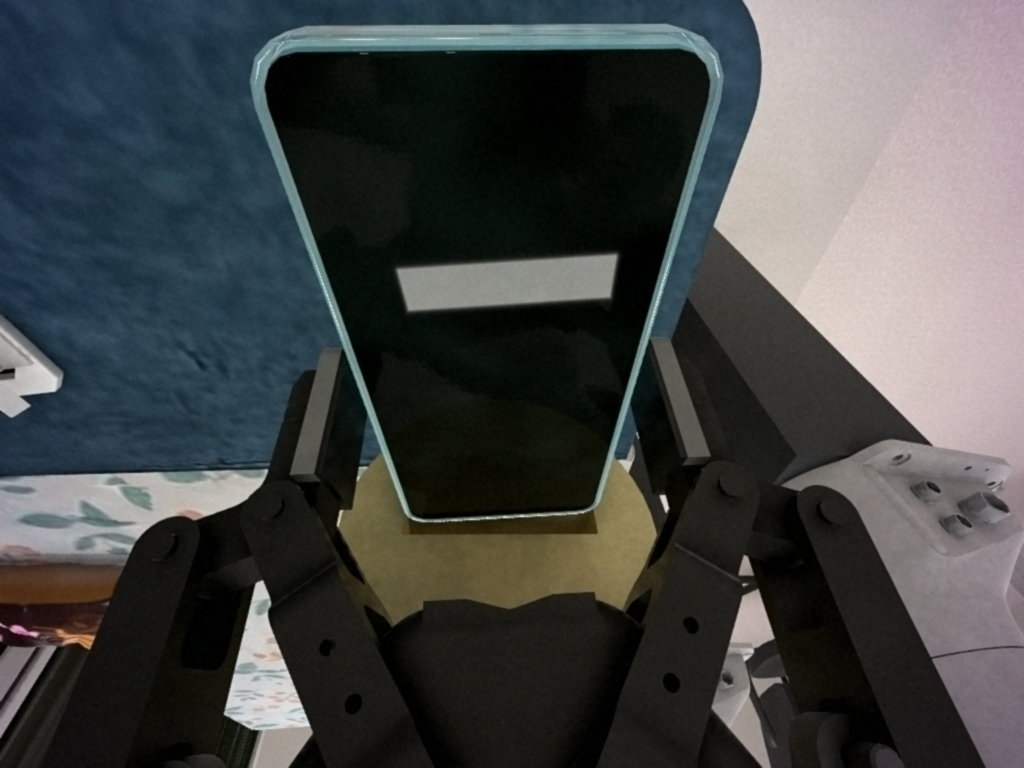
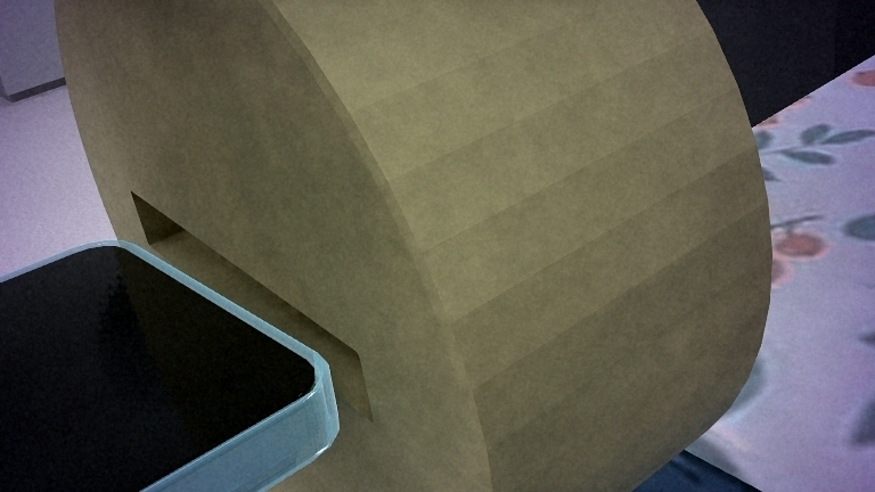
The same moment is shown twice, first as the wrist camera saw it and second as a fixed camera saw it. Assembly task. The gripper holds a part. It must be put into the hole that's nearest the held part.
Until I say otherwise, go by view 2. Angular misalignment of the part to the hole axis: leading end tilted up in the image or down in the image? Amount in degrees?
Down, 1°

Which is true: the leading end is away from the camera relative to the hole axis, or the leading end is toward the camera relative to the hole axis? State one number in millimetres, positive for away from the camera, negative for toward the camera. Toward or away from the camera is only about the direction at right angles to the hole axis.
2.8

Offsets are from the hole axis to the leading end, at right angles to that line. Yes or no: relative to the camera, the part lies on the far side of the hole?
Yes

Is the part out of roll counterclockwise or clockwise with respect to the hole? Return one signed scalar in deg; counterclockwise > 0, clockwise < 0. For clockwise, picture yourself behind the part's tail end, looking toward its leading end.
1

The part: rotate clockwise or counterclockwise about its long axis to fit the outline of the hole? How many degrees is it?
Clockwise, 1°

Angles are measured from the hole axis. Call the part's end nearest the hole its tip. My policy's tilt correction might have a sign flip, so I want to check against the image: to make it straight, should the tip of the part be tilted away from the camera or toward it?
The tip should be tilted toward the camera.

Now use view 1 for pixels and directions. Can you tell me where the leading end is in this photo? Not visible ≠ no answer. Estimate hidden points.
(502, 507)

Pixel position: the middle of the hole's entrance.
(501, 520)

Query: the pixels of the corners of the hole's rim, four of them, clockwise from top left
(405, 506), (592, 507), (598, 534), (400, 534)

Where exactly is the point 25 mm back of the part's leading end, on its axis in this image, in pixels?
(502, 474)

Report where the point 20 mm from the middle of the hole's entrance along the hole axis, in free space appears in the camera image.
(503, 492)

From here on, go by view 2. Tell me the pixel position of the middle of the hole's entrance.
(232, 288)

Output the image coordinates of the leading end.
(221, 314)

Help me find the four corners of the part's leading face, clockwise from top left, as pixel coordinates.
(124, 236), (337, 361), (347, 418), (137, 281)

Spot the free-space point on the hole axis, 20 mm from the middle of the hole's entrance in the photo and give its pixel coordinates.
(119, 343)

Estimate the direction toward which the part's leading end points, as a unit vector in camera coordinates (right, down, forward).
[0.73, -0.38, 0.57]

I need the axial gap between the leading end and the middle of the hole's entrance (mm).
3.0 mm

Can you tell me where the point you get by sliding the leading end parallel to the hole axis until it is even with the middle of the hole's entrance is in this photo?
(236, 307)

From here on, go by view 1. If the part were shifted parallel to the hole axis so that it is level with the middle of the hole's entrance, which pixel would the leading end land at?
(502, 511)

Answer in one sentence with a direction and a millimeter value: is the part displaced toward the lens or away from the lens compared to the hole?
It is displaced 4.2 mm away from the lens.

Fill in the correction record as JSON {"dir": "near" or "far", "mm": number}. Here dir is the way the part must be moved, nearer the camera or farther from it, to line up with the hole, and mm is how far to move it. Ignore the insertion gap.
{"dir": "near", "mm": 4.2}

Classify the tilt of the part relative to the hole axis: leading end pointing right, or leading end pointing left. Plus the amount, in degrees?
Right, 4°
